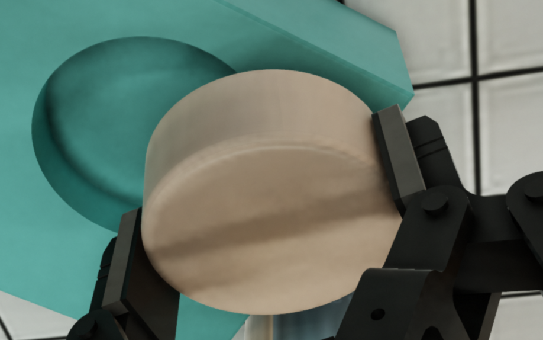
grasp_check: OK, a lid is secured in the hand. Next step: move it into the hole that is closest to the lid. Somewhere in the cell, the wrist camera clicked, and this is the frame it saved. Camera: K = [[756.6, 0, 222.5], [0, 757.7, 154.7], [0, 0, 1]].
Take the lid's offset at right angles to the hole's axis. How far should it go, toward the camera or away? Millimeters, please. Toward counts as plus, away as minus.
-4.4 mm
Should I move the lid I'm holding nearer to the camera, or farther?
I should move it farther.
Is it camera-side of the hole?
Yes.
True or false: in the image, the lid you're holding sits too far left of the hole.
False
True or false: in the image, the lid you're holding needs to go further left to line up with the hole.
True
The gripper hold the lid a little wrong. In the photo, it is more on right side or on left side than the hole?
Right side
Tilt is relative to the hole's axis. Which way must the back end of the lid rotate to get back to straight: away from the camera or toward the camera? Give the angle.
Toward the camera, 8°
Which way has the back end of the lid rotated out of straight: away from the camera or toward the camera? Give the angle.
Away from the camera, 8°
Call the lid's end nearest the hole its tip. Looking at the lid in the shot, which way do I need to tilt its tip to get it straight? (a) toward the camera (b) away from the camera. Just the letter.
b
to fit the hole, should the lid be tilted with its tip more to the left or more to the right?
right
